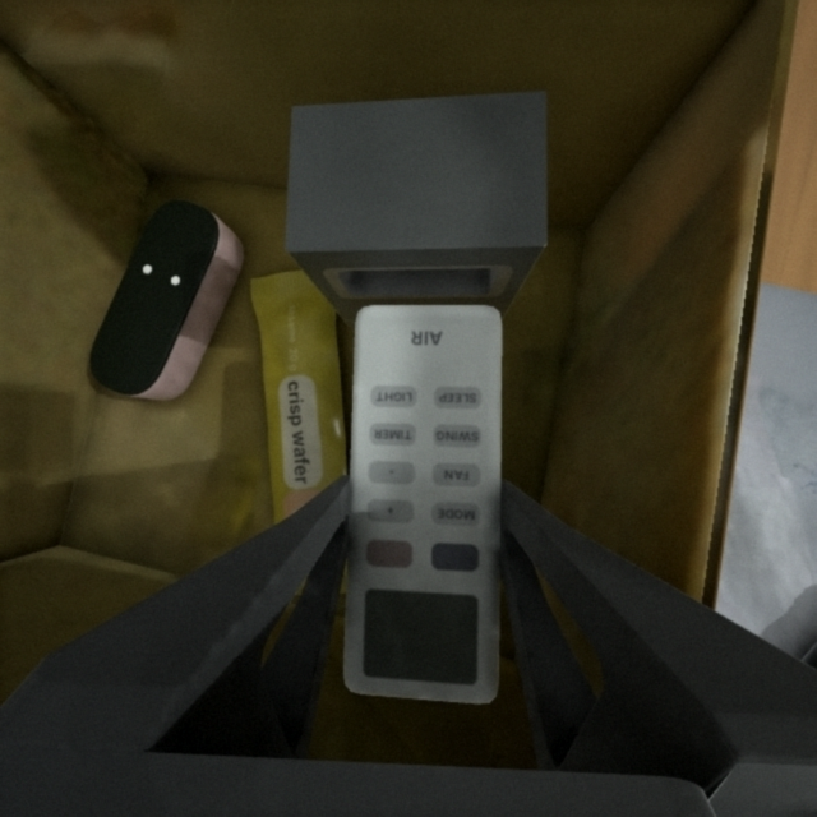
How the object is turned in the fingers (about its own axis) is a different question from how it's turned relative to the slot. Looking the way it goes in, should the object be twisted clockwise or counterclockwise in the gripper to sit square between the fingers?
It should be twisted clockwise in the gripper.
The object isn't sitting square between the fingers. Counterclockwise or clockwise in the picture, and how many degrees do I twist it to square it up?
Clockwise, 3°
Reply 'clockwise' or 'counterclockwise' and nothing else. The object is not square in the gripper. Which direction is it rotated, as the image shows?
counterclockwise
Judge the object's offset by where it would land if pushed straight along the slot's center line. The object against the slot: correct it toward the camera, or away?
toward the camera
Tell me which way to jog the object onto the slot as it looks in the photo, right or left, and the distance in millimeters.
Left, 3.8 millimeters
